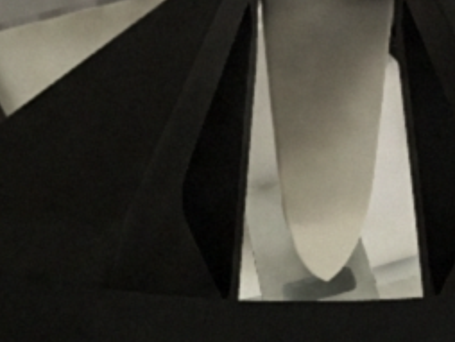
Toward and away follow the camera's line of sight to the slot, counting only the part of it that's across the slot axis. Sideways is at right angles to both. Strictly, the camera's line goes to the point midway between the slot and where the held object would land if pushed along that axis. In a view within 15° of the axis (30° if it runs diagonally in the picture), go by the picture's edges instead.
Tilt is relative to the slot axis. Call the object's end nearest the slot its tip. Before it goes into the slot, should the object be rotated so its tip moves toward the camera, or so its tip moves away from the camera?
It should be rotated so its tip moves toward the camera.

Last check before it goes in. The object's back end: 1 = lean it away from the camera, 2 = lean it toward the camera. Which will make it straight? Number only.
1

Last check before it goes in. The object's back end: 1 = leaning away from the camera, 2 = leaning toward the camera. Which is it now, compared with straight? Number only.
2

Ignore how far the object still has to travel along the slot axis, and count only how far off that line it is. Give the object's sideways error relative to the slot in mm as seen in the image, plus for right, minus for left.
+4.0 mm

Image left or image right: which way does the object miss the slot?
Image right

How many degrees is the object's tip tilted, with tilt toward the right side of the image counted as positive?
-9°
